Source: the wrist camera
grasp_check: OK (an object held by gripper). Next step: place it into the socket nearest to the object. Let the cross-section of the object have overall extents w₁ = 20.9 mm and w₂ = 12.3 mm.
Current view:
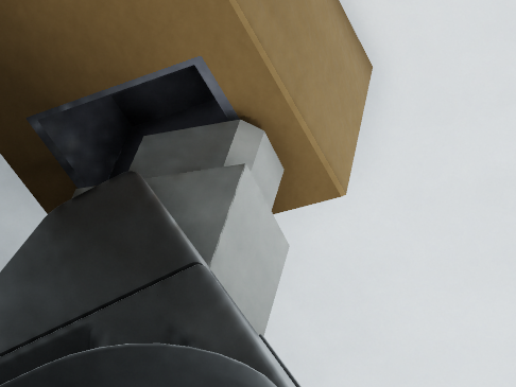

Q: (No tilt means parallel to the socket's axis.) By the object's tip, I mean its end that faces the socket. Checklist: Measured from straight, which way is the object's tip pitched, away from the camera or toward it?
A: The tip is pitched 5.0° toward the camera.
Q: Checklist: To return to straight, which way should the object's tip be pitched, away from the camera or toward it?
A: The tip should be pitched 5.0° away from the camera.
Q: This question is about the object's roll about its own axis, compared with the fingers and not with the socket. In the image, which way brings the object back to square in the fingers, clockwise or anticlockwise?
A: anticlockwise
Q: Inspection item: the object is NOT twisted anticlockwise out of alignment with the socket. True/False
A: True
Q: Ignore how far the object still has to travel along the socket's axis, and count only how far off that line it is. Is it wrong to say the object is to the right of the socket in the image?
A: No
